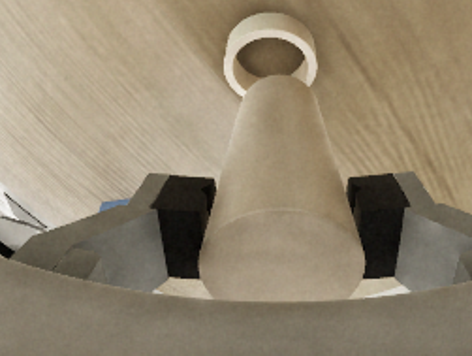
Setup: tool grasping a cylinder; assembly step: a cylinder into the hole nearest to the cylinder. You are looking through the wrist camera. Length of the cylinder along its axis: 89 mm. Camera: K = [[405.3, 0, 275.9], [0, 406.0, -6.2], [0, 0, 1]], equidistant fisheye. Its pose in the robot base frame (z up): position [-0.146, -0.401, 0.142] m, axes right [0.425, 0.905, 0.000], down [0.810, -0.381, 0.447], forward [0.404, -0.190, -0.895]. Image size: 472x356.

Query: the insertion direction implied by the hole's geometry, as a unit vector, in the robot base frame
[0.00, 0.00, -1.00]
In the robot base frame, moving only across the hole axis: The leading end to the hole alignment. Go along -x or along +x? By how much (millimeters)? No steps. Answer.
-x, 0.8 mm
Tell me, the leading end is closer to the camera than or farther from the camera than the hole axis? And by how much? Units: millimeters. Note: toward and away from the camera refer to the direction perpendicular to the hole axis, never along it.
Closer, 0.9 mm
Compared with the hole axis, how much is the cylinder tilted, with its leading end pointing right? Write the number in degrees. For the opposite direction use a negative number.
0.6
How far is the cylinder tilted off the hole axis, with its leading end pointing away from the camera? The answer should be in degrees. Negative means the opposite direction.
23.0
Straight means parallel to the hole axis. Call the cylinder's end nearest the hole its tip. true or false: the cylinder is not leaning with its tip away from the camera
false
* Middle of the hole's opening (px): (270, 69)
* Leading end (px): (279, 111)
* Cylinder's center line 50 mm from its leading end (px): (278, 176)
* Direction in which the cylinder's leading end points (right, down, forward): [0.01, -0.06, 1.00]
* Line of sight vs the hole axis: 37.1 degrees
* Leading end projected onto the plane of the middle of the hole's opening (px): (278, 67)
